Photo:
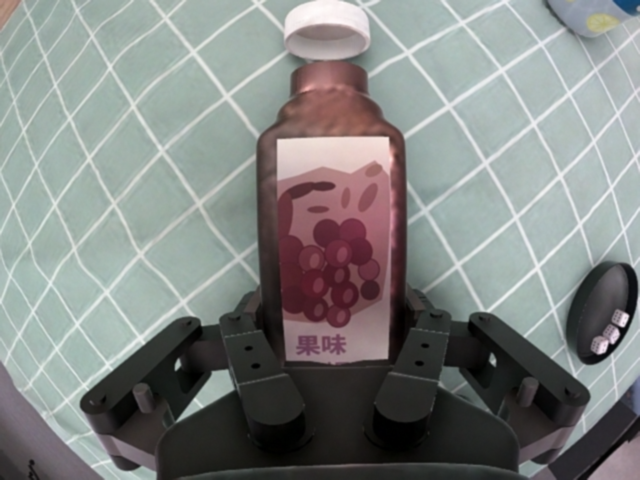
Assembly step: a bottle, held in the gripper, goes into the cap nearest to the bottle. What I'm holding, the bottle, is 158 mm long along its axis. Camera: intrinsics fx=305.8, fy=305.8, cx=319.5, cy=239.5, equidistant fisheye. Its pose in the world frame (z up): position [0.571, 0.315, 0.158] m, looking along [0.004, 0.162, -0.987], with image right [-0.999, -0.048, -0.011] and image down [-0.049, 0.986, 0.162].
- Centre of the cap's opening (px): (327, 44)
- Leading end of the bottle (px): (328, 78)
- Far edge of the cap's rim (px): (327, 59)
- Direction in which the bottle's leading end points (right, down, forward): [-0.03, -1.00, -0.08]
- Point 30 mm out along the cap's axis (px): (328, 100)
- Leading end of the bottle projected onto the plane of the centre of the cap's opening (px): (328, 44)
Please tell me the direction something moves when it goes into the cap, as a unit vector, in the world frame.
[0.06, -1.00, 0.00]
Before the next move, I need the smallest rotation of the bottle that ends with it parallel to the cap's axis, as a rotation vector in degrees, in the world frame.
[-5, 0, -1]
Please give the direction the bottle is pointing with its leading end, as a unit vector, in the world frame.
[0.07, -0.99, -0.08]
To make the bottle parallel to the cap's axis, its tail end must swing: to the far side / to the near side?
Far side
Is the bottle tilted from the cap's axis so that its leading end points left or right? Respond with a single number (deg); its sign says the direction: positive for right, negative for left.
-0.7
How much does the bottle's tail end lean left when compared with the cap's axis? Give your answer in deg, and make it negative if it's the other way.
-0.7
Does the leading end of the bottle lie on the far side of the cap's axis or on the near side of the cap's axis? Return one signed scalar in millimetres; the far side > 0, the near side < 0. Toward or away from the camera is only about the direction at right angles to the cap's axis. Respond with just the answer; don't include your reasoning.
0
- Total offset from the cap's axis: 0 mm
